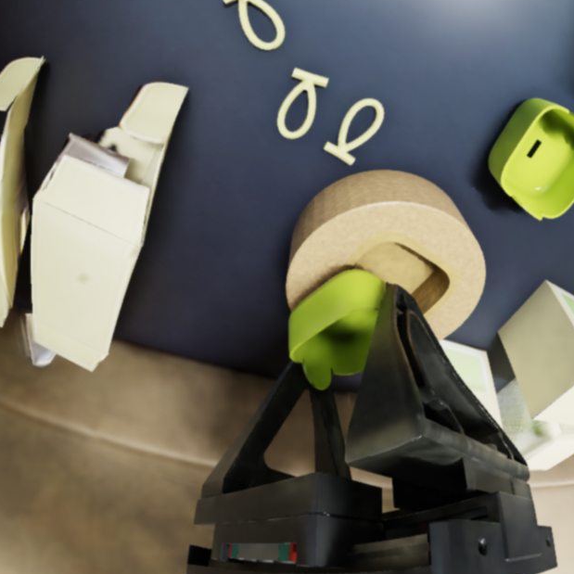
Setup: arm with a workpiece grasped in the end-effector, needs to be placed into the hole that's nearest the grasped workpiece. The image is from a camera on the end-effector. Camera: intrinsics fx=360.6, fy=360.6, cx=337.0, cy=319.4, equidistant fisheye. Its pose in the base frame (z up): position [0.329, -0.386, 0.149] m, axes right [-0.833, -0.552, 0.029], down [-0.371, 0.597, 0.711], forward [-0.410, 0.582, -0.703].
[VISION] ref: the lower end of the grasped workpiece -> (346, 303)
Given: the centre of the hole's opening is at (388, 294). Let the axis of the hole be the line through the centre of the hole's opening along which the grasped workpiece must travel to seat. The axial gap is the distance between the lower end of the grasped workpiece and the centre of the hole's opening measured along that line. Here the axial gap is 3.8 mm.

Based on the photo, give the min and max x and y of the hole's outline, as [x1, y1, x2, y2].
[327, 241, 448, 336]
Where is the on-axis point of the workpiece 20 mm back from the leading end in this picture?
(354, 343)
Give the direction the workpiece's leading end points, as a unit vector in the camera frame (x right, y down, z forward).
[-0.15, -0.82, 0.55]
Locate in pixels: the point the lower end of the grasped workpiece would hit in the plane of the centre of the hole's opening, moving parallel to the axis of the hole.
(346, 297)
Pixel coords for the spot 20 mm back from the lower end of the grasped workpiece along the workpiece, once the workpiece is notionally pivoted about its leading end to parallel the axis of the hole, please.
(348, 338)
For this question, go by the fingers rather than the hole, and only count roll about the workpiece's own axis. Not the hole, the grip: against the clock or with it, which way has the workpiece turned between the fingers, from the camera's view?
with
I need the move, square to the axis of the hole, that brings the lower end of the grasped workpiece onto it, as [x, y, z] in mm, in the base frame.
[-14.7, -11.5, 0.0]
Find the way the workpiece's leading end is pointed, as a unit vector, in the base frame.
[0.21, -0.09, -0.97]
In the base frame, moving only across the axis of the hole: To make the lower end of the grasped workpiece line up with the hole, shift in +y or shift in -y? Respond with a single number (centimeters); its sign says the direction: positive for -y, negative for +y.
+1.15
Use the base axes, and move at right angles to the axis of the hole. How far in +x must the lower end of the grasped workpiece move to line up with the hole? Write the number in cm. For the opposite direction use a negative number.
-1.47
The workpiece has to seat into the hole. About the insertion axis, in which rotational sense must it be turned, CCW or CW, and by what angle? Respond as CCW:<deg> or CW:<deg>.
CCW:11
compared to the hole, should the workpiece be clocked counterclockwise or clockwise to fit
counterclockwise
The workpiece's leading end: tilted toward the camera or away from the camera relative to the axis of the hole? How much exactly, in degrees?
12° toward
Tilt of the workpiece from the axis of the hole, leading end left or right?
Left
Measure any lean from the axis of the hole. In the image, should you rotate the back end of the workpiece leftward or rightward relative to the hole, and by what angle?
Leftward, 5°
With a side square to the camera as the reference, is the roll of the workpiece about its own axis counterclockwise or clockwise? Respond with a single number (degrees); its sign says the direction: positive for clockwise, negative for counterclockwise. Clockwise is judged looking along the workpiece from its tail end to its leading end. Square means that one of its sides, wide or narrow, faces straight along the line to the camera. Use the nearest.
-36
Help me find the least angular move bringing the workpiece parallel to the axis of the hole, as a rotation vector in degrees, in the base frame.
[5, 12, 0]
